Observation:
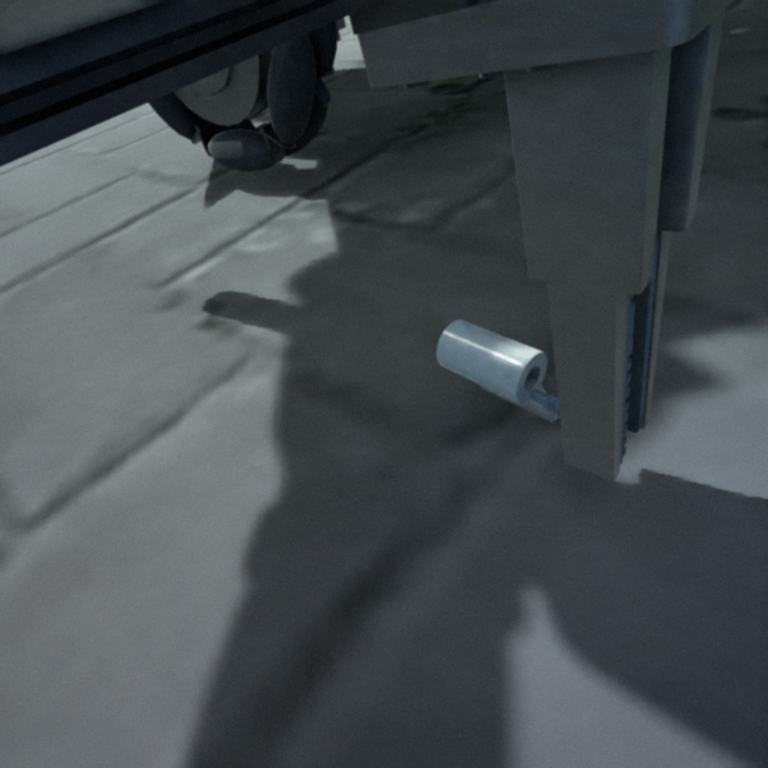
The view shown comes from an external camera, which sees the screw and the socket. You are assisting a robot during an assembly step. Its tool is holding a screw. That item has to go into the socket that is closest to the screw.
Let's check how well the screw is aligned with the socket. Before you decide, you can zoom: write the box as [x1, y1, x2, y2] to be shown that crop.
[470, 350, 570, 450]
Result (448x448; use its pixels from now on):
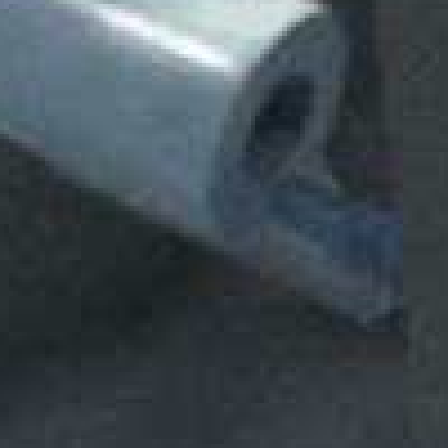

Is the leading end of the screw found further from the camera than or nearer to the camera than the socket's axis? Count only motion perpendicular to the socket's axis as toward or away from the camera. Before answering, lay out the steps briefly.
Leading end at (263, 186), socket at (279, 125)
Gap along the axis ≈ 0.0 mm
Pushed straight in, it lands at (263, 185)
Its miss has a component of 11.8 px further from the camera
Scale that way ≈ 6.46 px/mm
Offset = 11.8 / 6.46 = 1.8 mm
So: Further

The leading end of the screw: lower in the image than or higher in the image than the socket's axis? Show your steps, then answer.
Leading end at (263, 186), socket at (279, 125)
Gap along the axis ≈ 0.0 mm
Pushed straight in, it lands at (263, 185)
Its miss has a component of 61.2 px toward the bottom of the picture
Scale that way ≈ 16.45 px/mm
Offset = 61.2 / 16.45 = 3.7 mm
So: Lower

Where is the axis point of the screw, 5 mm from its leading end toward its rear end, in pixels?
(335, 226)

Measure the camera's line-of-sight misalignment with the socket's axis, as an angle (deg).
67

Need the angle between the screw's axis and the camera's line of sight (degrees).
75

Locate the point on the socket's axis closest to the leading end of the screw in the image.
(279, 126)
